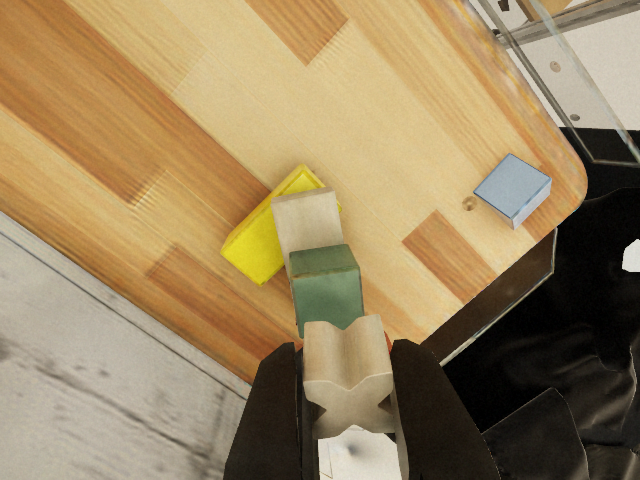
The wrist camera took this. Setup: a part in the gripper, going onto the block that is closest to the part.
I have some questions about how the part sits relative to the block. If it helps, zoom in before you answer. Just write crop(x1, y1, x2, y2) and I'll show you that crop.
crop(200, 210, 470, 480)
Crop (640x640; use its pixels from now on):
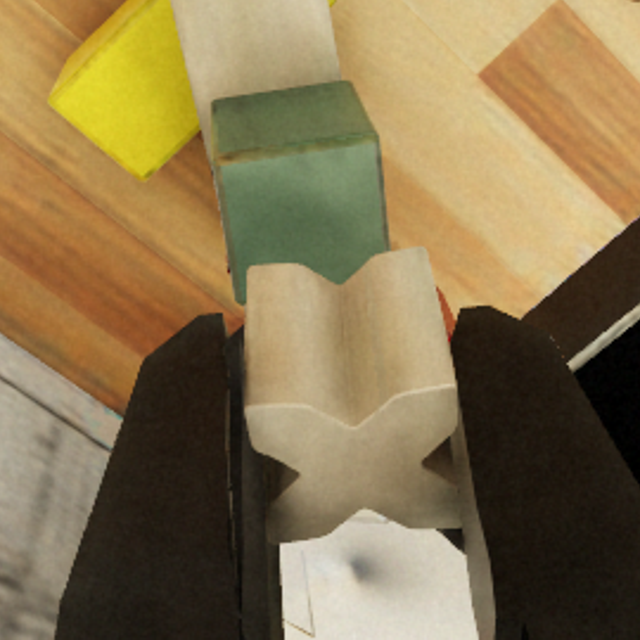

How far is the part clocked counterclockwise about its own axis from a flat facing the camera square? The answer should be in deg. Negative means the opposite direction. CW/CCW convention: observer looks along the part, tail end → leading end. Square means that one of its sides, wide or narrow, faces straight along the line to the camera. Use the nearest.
+1

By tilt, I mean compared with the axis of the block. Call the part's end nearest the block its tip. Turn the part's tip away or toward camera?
away

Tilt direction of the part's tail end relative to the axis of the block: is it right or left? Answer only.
left

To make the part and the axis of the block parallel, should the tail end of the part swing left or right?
right

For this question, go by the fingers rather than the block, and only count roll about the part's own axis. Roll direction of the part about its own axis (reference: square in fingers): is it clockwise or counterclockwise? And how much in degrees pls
0°

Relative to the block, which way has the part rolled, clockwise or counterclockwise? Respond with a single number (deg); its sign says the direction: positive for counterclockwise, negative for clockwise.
0
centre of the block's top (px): [306, 224]
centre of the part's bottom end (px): [344, 322]
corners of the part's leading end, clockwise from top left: [246, 262], [426, 244], [434, 376], [269, 392]
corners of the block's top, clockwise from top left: [210, 158], [381, 133], [395, 285], [235, 310]
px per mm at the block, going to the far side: 5.1
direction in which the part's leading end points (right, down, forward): [-0.01, -0.46, 0.89]
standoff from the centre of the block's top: 29.0 mm
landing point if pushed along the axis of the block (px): [319, 223]
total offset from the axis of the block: 2.2 mm
